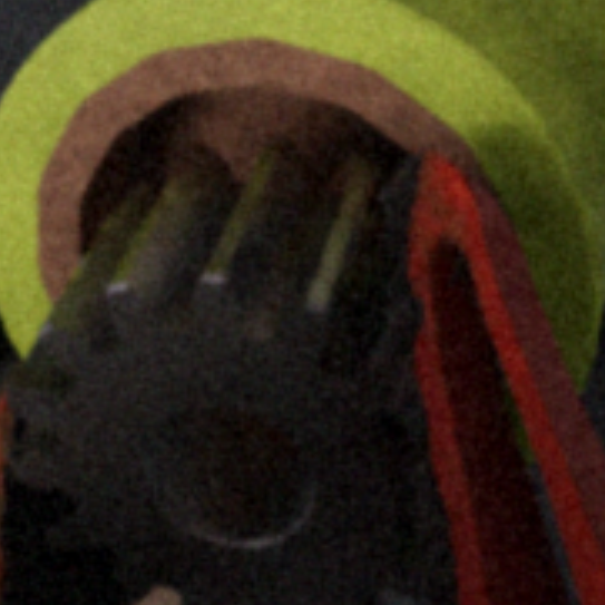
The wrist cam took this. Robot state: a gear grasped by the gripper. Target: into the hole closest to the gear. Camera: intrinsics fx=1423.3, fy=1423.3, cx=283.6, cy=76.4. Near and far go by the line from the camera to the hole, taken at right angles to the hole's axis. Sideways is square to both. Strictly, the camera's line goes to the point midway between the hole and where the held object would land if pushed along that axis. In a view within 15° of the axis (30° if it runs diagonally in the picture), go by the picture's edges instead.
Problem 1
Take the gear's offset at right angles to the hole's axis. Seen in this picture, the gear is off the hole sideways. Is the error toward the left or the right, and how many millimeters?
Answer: Toward the right, 3.4 mm
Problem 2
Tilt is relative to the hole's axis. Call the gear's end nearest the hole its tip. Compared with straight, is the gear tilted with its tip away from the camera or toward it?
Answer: It's tilted with its tip toward the camera.
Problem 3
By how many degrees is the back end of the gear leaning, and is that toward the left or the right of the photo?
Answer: 4°, toward the right.
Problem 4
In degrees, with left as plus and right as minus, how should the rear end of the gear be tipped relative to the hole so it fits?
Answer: +4°
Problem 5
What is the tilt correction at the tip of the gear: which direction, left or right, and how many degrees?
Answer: Right, 4°
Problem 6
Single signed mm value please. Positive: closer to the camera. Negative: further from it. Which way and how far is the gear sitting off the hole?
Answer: -1.8
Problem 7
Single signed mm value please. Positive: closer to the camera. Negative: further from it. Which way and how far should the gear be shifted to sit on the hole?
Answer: 1.8
